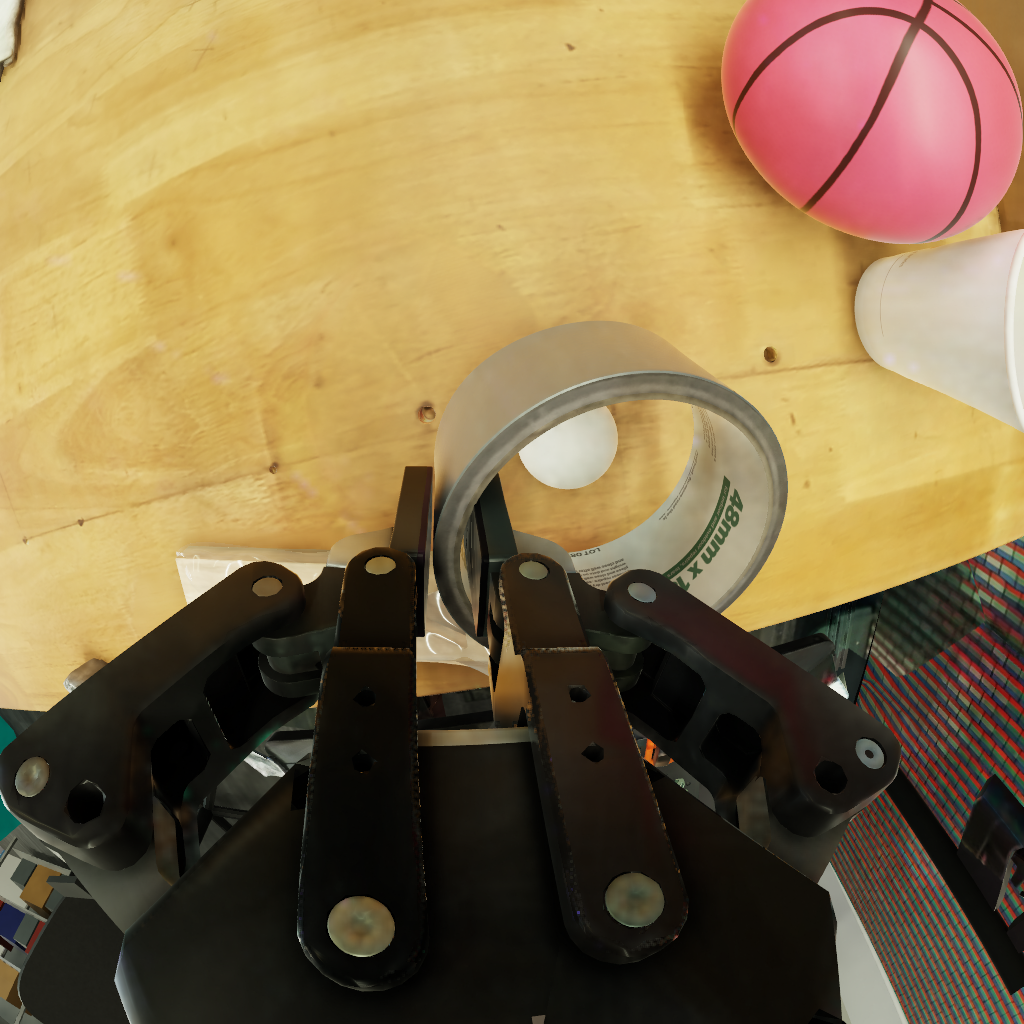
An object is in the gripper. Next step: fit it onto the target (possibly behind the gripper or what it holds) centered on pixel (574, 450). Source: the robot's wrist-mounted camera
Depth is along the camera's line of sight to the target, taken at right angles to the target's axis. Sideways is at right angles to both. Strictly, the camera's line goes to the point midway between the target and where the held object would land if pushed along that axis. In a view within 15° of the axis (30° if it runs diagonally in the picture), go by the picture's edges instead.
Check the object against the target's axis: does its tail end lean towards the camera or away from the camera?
Away
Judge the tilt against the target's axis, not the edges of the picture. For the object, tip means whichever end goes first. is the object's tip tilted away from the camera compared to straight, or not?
no
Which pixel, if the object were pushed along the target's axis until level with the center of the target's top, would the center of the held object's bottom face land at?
(571, 443)
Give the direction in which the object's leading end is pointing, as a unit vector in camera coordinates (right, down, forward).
[-0.14, -0.56, 0.82]
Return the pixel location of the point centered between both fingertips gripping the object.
(447, 505)
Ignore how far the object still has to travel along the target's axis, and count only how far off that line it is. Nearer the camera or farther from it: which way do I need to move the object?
Farther from it.
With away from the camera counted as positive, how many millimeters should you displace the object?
3 mm
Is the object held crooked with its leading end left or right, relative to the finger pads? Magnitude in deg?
0°
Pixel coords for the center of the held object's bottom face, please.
(580, 458)
